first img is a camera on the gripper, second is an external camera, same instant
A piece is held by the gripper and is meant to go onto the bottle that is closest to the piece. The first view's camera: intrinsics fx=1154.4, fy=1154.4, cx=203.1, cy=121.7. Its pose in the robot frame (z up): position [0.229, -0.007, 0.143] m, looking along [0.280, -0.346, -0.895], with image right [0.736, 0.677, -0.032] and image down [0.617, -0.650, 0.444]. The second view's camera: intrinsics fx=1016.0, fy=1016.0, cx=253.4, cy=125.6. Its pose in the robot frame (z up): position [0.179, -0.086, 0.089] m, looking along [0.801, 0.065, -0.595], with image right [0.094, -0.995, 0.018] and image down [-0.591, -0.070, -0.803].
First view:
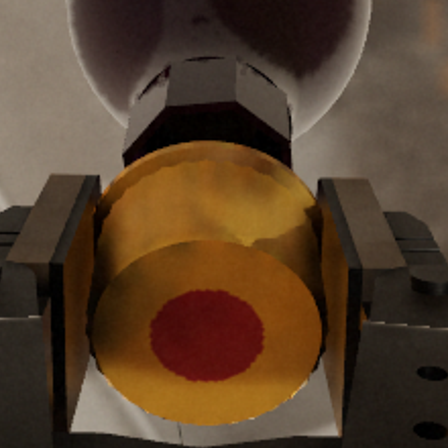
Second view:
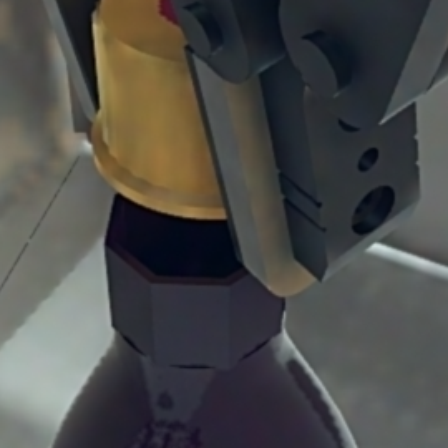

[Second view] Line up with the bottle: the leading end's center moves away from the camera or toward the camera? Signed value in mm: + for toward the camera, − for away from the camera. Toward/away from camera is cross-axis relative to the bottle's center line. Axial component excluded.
2

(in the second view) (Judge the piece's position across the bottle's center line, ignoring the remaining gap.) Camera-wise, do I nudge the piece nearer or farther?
nearer

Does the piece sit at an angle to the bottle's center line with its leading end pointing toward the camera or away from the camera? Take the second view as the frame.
toward

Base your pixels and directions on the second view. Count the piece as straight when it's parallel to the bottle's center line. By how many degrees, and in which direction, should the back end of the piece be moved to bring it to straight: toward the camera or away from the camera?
2°, toward the camera
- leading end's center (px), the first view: [207, 246]
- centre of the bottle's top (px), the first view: [209, 178]
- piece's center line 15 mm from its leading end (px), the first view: [207, 312]
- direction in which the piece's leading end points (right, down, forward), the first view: [0.01, -0.45, 0.89]
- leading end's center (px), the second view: [217, 138]
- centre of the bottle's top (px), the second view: [196, 221]
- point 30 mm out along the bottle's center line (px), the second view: [192, 34]
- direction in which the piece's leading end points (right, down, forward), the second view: [-0.01, 0.82, 0.57]
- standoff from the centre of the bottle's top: 13 mm
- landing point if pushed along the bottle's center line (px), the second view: [218, 210]
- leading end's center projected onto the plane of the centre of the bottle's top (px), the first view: [210, 200]
